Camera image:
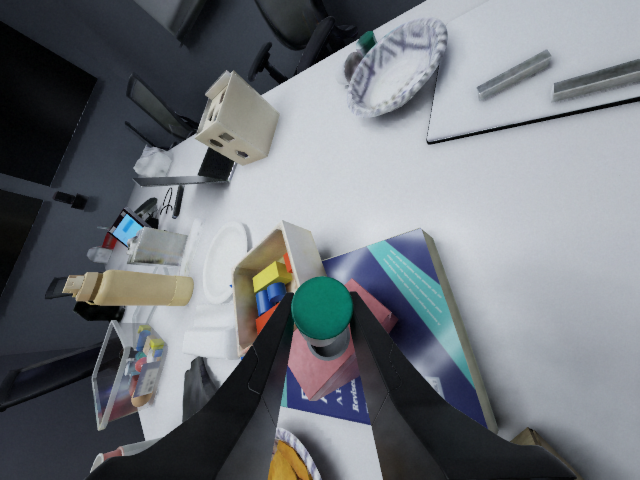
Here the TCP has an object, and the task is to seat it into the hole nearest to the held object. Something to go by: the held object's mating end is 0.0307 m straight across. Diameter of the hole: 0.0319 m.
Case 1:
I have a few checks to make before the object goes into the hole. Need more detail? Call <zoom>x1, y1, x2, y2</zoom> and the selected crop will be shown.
<zoom>260, 260, 370, 370</zoom>
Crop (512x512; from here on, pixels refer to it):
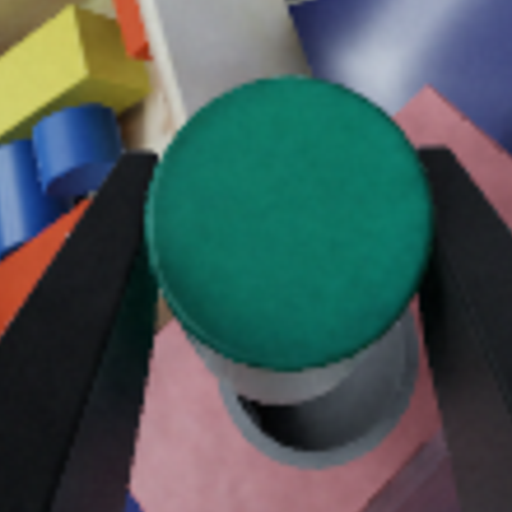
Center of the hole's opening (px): [315, 350]
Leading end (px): [281, 296]
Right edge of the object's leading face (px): [378, 293]
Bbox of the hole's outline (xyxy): [229, 260, 404, 451]
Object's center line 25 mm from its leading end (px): [281, 264]
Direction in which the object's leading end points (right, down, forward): [0.00, 0.53, 0.85]
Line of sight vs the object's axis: 9.3°
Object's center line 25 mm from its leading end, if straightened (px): [244, 243]
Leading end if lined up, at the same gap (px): [285, 307]
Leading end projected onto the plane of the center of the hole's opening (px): [311, 340]
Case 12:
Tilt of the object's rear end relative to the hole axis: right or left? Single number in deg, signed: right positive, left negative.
+11.7
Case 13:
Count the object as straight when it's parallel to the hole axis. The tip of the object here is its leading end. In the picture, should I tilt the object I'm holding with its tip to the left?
No
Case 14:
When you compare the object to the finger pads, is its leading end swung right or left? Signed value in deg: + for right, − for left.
+0.5
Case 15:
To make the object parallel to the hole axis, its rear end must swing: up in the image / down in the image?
Up
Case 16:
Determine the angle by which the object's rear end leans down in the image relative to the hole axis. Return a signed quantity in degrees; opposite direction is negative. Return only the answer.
+6.9
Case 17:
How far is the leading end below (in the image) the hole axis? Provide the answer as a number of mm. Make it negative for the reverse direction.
-1.7
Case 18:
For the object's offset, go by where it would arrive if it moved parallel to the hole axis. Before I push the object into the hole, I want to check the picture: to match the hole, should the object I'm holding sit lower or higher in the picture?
lower
